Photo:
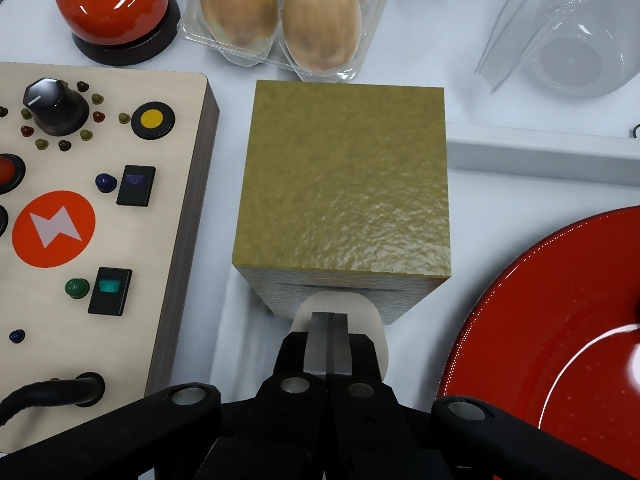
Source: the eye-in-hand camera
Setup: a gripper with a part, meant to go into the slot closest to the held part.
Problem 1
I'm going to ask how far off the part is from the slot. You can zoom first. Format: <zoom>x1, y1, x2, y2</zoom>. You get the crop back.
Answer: <zoom>260, 190, 450, 380</zoom>
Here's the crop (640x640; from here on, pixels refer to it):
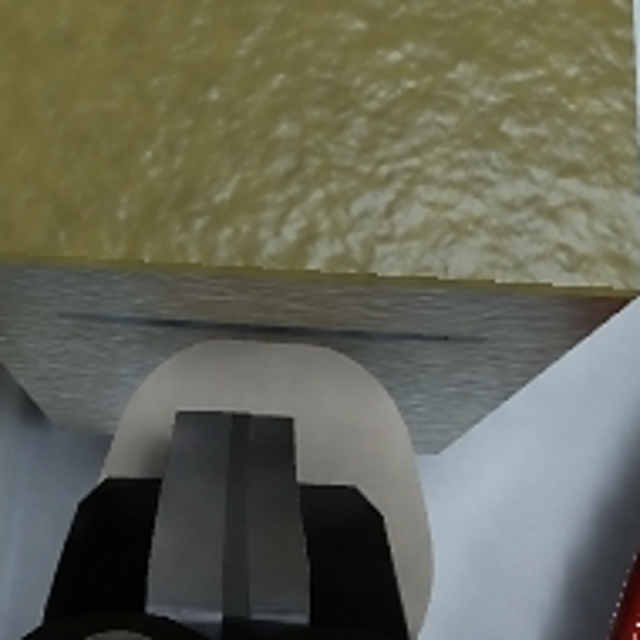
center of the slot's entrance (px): [270, 330]
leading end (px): [269, 343]
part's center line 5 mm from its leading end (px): [266, 395]
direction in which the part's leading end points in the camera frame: [0.07, -0.94, 0.32]
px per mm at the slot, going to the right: 10.9
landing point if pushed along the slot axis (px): [269, 342]
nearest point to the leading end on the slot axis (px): [270, 331]
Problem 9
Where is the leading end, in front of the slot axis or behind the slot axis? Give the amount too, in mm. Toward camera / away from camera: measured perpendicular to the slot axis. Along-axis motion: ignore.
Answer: 5.8 mm behind
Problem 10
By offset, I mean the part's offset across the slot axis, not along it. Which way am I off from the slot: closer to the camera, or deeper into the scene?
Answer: Deeper into the scene.
